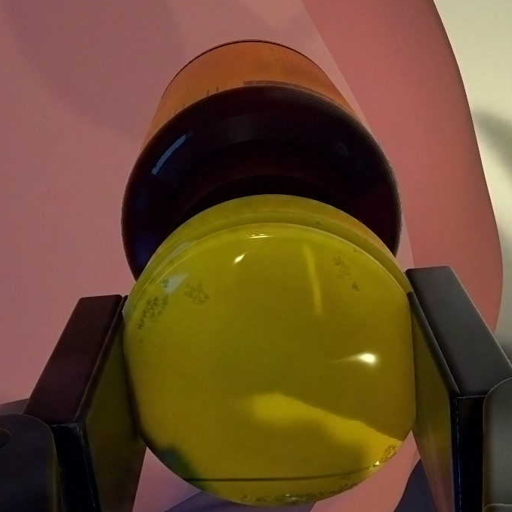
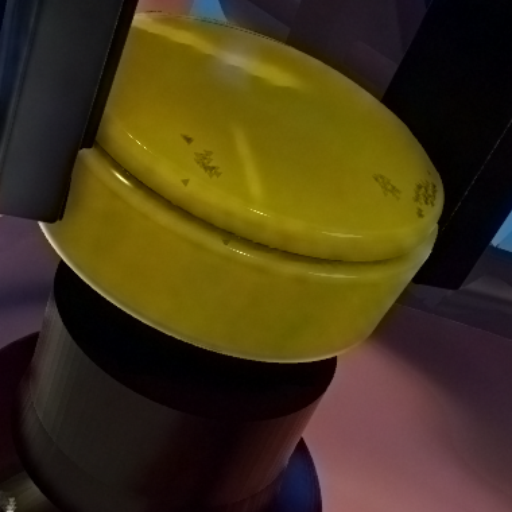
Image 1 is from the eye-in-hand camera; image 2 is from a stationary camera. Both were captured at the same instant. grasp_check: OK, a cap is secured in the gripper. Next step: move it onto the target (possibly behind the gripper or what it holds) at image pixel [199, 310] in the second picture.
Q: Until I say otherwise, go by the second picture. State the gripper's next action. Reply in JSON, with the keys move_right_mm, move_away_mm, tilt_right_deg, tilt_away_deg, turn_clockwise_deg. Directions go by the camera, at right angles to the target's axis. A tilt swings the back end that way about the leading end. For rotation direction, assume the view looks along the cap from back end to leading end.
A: {"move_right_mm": 1.9, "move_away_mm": -4.8, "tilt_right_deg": -3, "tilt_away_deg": 0, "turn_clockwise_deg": 0}
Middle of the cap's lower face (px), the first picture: [272, 332]
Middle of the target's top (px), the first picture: [268, 279]
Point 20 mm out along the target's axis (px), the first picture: [275, 335]
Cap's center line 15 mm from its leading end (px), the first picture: [271, 378]
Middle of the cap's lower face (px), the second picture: [214, 225]
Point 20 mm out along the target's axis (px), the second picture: [262, 152]
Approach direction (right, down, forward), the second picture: [-0.30, 0.76, 0.58]
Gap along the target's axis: 7.6 mm
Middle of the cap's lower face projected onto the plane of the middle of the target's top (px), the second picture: [193, 280]
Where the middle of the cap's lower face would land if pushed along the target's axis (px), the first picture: [269, 311]
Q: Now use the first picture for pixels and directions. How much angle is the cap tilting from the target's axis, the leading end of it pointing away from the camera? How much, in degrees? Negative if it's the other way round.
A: 1
